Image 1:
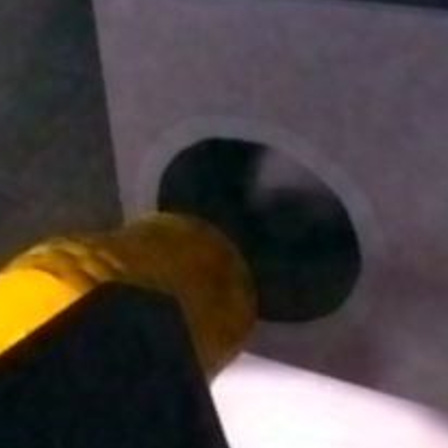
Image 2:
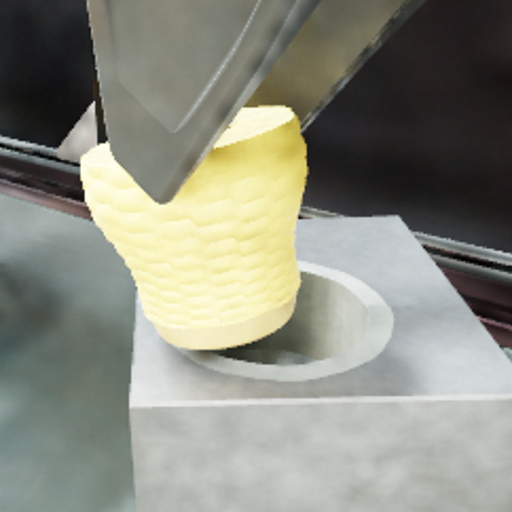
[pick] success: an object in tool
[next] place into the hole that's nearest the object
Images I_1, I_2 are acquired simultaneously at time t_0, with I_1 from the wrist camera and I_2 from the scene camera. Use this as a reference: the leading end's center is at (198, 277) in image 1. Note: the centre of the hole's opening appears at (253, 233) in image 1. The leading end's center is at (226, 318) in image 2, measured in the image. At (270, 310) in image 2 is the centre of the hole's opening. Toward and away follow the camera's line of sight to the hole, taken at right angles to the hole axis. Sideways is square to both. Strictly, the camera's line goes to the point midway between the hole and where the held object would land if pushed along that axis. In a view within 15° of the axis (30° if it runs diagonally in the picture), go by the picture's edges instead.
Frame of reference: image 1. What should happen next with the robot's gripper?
Tilt the object's rear end 13° to the right, pivoting on its leading end. Move the object 3.3 mm to the right and 12.7 mm nearer to the camera. Then slide it straight in.
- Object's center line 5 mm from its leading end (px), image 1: (181, 290)
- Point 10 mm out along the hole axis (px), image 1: (229, 268)
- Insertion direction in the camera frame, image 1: [0.48, -0.43, 0.77]
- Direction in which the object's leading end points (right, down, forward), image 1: [0.64, -0.28, 0.71]
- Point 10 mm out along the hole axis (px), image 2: (271, 264)
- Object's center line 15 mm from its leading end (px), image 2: (209, 242)
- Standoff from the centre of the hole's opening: 4.0 mm
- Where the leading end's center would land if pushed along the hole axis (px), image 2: (226, 336)
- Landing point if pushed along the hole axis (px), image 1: (208, 264)
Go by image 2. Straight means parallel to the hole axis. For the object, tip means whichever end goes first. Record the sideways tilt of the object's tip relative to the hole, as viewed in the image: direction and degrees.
Right, 11°
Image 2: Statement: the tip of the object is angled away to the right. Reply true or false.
true
